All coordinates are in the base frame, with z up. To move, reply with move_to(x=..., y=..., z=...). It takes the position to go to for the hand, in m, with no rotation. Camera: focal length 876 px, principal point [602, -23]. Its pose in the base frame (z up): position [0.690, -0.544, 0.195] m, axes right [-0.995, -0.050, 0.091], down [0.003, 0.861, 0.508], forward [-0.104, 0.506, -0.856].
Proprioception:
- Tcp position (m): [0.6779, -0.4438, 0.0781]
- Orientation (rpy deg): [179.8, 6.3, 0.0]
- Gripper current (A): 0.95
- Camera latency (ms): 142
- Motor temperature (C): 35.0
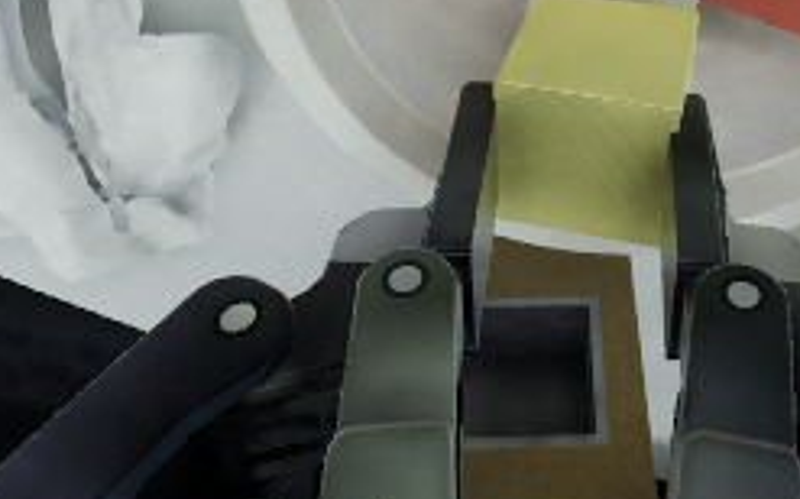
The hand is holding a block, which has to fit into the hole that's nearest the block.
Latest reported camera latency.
142 ms
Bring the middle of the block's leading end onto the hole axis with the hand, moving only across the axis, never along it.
move_to(x=0.6918, y=-0.4438, z=0.0768)
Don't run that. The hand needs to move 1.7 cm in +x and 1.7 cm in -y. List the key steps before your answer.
Now at [0.6779, -0.4438, 0.0781]
Move by [0.0170, -0.0170, 0.0000]
x: 0.6779 + 0.0170 = 0.6949
y: -0.4438 - 0.0170 = -0.4608
z: 0.0781 + 0.0000 = 0.0781
Final answer: move_to(x=0.6949, y=-0.4608, z=0.0781)
